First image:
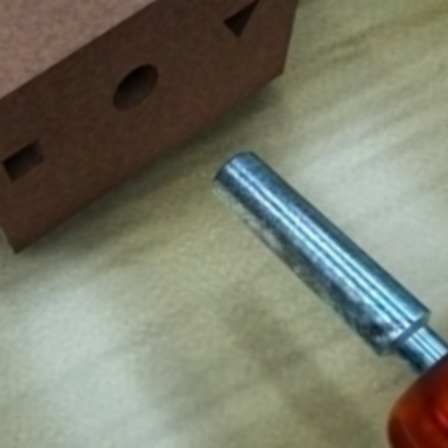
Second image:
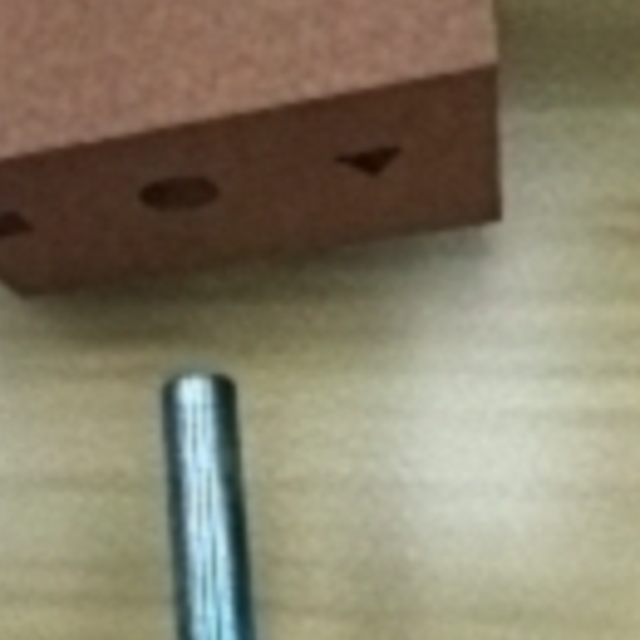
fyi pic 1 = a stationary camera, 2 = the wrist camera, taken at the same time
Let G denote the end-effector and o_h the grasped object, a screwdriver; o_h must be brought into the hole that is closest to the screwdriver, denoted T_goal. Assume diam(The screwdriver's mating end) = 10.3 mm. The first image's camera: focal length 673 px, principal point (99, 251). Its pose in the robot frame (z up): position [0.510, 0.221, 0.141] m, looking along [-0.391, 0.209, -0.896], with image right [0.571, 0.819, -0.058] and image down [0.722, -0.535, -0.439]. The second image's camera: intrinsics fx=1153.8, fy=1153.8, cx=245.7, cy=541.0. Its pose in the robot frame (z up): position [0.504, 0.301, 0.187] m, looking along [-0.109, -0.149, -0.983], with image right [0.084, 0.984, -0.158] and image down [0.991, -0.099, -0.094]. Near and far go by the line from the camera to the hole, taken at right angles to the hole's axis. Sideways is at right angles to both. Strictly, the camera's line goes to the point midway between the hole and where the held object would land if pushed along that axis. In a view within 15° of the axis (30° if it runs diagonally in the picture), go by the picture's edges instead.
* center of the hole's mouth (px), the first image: (135, 88)
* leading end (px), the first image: (232, 172)
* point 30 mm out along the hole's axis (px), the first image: (232, 190)
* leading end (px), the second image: (197, 385)
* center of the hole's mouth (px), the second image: (179, 194)
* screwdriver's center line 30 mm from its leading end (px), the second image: (214, 605)
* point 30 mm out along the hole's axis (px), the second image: (196, 403)
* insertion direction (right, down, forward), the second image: [-0.08, -0.99, 0.11]
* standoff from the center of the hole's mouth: 28 mm
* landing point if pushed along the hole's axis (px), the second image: (181, 184)
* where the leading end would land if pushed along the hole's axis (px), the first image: (139, 76)
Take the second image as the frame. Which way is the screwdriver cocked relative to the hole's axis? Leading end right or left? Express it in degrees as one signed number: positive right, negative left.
0
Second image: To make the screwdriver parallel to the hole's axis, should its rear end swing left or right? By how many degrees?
0°
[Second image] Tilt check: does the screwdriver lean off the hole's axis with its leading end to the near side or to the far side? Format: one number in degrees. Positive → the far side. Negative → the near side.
5
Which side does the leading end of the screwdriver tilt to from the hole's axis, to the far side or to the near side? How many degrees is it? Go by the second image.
far side, 5°
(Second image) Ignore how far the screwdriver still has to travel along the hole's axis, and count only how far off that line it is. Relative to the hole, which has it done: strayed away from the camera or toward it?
toward
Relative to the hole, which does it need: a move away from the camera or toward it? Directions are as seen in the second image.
away
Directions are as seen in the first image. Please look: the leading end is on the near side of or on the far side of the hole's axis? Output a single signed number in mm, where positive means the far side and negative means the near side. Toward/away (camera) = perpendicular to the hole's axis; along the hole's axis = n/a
-2
